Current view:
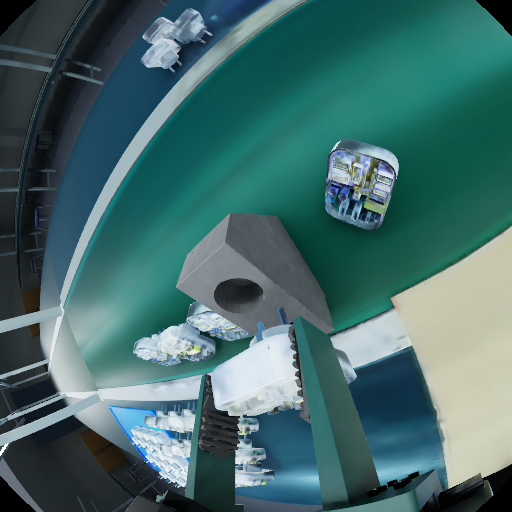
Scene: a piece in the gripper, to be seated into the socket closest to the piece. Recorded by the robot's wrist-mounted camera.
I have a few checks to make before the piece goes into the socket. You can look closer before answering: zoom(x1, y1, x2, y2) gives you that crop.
zoom(140, 200, 380, 440)
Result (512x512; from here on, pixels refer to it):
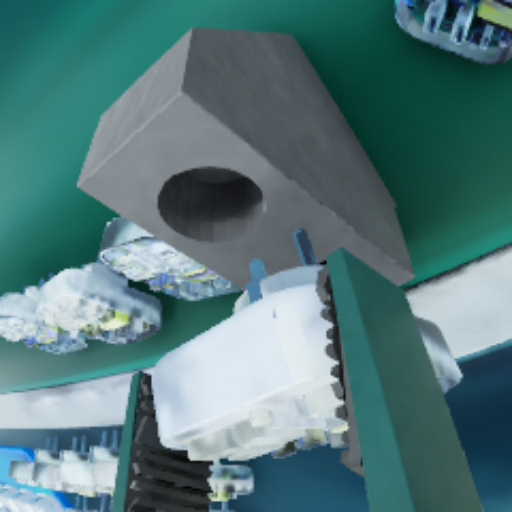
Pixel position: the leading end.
[276, 245]
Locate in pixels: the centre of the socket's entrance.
[211, 207]
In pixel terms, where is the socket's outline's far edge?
[214, 242]
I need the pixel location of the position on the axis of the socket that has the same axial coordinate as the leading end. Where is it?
[209, 258]
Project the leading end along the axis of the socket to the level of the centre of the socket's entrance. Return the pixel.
[272, 194]
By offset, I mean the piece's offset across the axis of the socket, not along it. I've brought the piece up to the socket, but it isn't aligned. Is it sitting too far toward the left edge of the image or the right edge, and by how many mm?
The right edge, 22.0 mm
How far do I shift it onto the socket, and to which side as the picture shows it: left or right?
22.0 mm to the left
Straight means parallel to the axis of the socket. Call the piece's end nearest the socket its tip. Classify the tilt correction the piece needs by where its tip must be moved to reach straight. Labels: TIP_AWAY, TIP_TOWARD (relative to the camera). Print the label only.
TIP_AWAY
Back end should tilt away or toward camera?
toward
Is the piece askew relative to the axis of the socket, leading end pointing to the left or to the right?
Left
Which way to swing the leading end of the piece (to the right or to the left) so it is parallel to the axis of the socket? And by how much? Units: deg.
Right, 11.3 degrees
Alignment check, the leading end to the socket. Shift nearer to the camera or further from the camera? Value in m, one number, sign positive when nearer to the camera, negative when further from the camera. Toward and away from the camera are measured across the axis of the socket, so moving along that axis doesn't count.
-0.0065
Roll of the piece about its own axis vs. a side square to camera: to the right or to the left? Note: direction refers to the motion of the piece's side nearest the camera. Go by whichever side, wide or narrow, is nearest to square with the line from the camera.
Left
